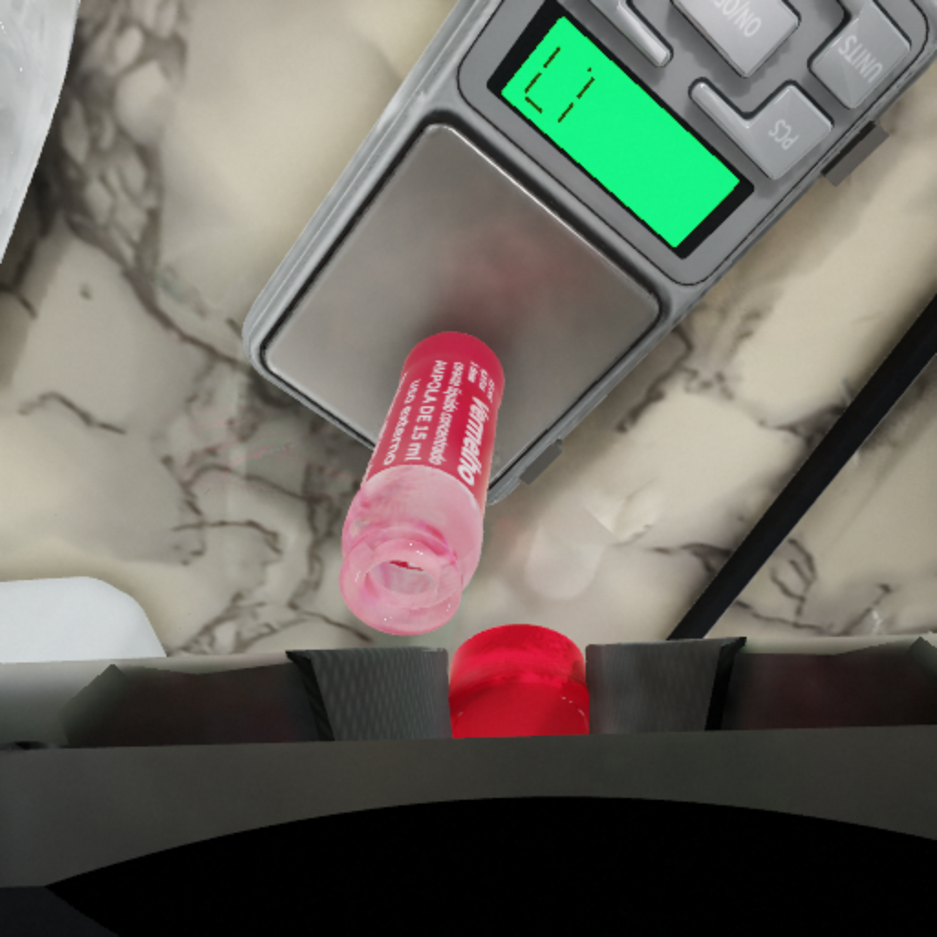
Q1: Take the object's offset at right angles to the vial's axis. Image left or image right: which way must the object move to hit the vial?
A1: Image left

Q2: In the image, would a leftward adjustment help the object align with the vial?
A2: Yes

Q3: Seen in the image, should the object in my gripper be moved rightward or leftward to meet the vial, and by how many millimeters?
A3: Leftward, 15.8 mm

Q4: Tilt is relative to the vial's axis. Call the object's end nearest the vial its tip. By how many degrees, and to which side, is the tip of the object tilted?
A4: 6° to the left

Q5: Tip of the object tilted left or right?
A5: Left

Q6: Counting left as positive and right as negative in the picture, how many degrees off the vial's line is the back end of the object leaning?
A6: -6°

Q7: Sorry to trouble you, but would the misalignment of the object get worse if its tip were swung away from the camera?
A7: No

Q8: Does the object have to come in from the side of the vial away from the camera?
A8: Yes

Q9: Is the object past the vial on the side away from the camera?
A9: Yes

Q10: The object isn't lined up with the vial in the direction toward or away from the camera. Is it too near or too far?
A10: Too far
